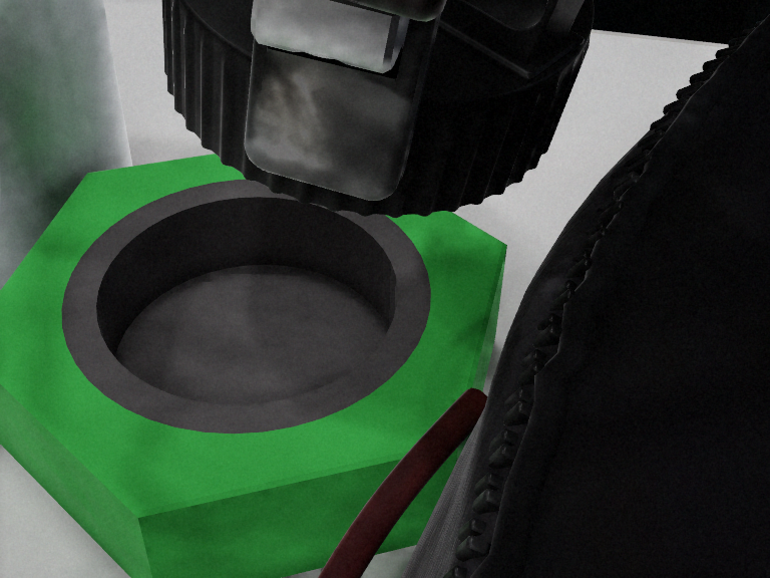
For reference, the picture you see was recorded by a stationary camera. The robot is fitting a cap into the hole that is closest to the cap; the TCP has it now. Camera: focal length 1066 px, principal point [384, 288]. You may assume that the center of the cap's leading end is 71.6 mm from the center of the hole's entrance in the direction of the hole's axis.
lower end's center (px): [364, 80]
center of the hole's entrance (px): [248, 290]
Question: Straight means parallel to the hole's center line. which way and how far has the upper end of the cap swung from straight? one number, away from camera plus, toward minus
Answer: -5.4°
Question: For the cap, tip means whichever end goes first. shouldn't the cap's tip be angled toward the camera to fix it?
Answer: yes
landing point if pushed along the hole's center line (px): [363, 360]
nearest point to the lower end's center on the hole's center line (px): [222, 15]
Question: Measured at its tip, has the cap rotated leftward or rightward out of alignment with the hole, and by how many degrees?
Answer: Leftward, 7.6°
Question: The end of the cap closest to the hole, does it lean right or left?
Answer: It leans left.
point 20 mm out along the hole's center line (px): [242, 224]
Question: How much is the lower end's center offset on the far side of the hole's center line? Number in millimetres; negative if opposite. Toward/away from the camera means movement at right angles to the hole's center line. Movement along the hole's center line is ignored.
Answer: -24.2
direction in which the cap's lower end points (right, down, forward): [-0.16, 0.66, 0.74]
